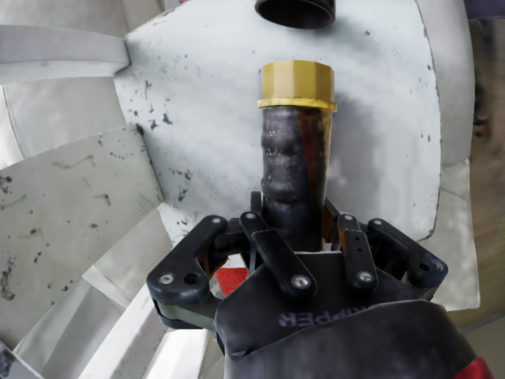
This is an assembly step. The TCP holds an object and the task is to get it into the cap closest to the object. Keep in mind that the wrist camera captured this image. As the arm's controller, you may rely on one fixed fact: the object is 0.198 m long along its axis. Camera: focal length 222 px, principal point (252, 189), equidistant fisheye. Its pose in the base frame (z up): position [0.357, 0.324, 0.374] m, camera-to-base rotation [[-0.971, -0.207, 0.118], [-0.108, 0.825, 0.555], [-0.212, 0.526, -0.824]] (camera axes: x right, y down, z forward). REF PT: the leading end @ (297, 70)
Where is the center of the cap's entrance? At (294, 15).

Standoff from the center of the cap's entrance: 38.2 mm
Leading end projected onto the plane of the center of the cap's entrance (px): (305, 18)
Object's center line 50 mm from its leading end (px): (296, 146)

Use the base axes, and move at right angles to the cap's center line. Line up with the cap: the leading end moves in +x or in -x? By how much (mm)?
+x, 7.4 mm

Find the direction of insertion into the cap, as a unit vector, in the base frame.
[0.00, -0.98, -0.21]

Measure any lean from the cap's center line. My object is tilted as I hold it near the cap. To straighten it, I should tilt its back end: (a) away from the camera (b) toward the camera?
a

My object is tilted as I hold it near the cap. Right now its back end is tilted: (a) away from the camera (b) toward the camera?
b
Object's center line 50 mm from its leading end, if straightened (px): (284, 144)

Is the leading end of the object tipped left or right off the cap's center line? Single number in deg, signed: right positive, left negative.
-9

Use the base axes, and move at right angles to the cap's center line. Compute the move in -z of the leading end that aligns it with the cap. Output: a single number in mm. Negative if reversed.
-2.1
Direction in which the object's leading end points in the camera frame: [0.01, -0.96, -0.28]
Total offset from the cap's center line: 7.7 mm
